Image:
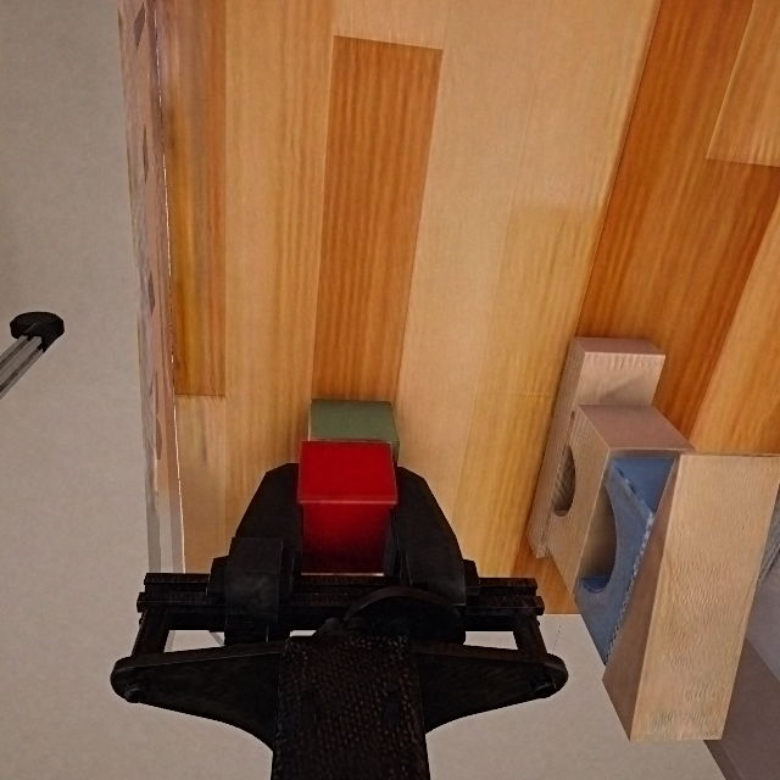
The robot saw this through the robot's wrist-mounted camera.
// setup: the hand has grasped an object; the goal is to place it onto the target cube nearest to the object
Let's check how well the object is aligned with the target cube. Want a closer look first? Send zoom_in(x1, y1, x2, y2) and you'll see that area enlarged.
zoom_in(230, 360, 450, 580)
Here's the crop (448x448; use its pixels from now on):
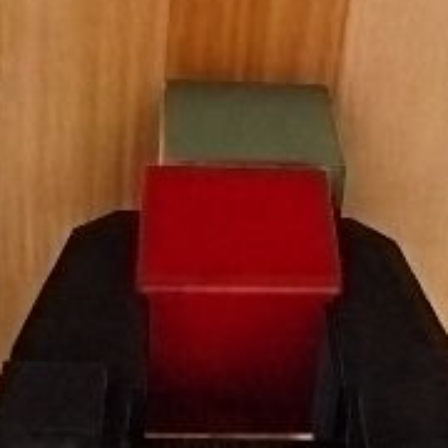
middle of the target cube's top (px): (249, 242)
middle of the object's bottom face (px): (231, 238)
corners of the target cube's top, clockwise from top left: (161, 160), (348, 165), (330, 318), (153, 316)
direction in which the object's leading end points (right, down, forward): [-0.08, -0.51, 0.86]
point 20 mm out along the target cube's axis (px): (256, 319)
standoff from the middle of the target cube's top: 1.9 mm
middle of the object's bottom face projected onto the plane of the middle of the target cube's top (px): (230, 232)

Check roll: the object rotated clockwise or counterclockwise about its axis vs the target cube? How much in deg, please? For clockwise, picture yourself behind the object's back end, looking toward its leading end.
counterclockwise, 1°

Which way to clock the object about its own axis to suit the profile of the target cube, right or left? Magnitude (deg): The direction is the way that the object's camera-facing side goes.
right, 1°

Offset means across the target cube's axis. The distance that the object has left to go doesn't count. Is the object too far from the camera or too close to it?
Too close to the camera, by 2.4 mm.

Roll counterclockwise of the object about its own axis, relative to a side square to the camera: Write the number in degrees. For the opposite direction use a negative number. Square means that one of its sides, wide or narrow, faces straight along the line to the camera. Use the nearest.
-4

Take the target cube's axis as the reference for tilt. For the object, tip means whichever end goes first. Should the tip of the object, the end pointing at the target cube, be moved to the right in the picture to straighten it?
No

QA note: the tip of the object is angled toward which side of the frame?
Right

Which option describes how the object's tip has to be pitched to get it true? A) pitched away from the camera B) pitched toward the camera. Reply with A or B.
A

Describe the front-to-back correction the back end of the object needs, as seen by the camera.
Leaning toward the camera

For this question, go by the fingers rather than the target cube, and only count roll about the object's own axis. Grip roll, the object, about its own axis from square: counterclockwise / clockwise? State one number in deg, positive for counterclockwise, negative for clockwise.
0
